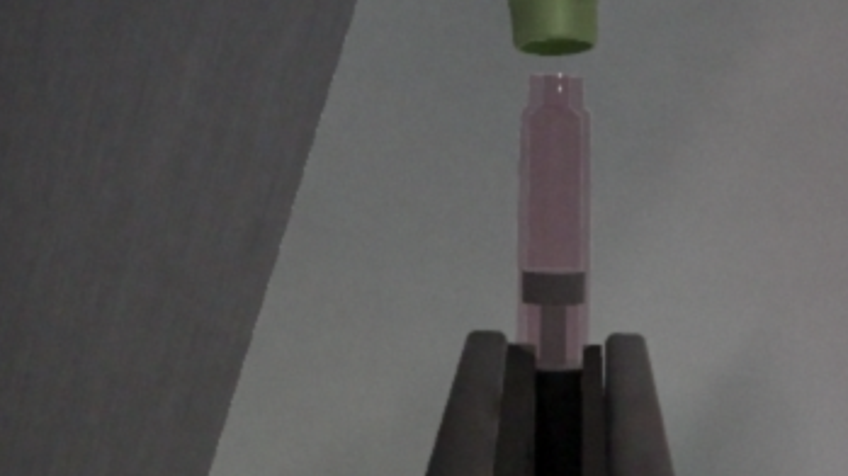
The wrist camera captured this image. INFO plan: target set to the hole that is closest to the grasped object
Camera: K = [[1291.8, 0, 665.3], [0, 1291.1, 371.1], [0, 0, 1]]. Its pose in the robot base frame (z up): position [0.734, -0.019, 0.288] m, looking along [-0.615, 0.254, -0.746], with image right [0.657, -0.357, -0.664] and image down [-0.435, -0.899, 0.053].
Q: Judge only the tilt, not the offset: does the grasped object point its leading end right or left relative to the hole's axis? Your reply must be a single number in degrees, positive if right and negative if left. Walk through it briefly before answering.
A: Leading end at [556, 75]
30 mm back along its center line: [552, 368]
If it were straight, that would be at [574, 371]
The difference has a component of 21.4 px left
At about 9.71 px/mm, that's 21.4 / 9.71 = 2.2 mm
Its back end leans asin(2.2 / 30) = 4° that way, so its leading end points right
So: 4

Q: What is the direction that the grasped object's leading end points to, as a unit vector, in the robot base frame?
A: [0.55, 0.83, 0.06]

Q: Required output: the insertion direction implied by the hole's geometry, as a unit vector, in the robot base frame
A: [0.42, 0.91, 0.01]

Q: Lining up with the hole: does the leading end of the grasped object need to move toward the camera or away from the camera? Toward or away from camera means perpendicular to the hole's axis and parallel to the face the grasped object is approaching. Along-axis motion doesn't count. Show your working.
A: Leading end at [556, 75], hole at [556, 47]
Gap along the axis ≈ 2.1 mm
Pushed straight in, it lands at [555, 53]
Its miss has a component of 6.5 px away from the camera
Scale that way ≈ 2.16 px/mm
Offset = 6.5 / 2.16 = 3.0 mm
So: Toward

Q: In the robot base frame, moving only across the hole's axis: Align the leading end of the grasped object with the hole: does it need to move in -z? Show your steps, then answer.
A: Move right ≈ 0.1 mm, along [0.64, -0.29, -0.72]
Move away from the camera ≈ -3.0 mm, along [-0.65, 0.31, -0.70]
z: 0.1 × -0.72 + -3.0 × -0.7 = 2.0 mm
So: No

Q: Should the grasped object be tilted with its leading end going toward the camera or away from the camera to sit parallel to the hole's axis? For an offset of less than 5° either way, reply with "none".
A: Away

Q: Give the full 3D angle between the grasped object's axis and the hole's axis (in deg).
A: 9°
